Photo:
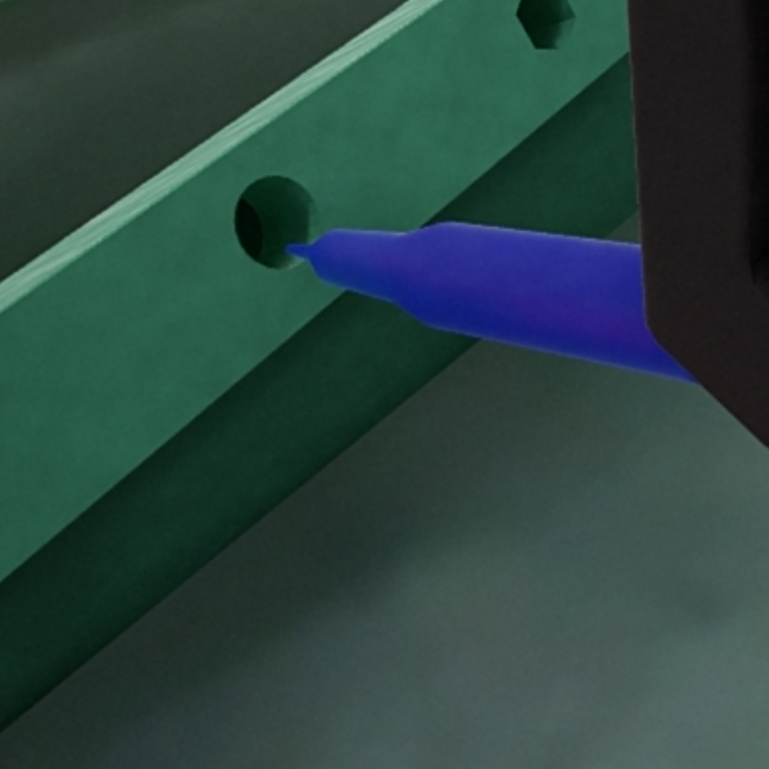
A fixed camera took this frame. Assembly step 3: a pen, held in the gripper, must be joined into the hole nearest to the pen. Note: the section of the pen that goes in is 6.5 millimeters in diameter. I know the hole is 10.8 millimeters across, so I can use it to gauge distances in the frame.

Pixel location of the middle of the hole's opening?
[278, 222]
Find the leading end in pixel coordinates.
[288, 249]
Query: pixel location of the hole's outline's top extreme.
[267, 175]
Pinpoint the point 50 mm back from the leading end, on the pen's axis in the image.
[624, 304]
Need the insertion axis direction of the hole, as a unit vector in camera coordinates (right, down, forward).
[-0.62, 0.09, 0.78]
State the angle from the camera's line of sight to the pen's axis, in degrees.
34°
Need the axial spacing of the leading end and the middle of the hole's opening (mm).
3.6 mm
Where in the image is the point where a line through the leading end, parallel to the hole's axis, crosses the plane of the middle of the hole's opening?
[273, 251]
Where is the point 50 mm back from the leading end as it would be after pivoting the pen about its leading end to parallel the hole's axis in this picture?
[575, 195]
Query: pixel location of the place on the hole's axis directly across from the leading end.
[292, 219]
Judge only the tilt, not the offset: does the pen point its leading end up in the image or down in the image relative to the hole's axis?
up
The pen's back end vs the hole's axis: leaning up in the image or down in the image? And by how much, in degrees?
down, 11°
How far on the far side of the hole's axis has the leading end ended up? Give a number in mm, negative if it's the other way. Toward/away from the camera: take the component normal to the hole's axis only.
-1.3
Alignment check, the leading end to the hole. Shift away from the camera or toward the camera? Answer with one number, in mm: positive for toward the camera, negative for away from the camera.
-1.3
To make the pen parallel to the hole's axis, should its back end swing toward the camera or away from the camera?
toward
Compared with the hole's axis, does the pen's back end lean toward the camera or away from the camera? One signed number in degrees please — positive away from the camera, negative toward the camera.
+5
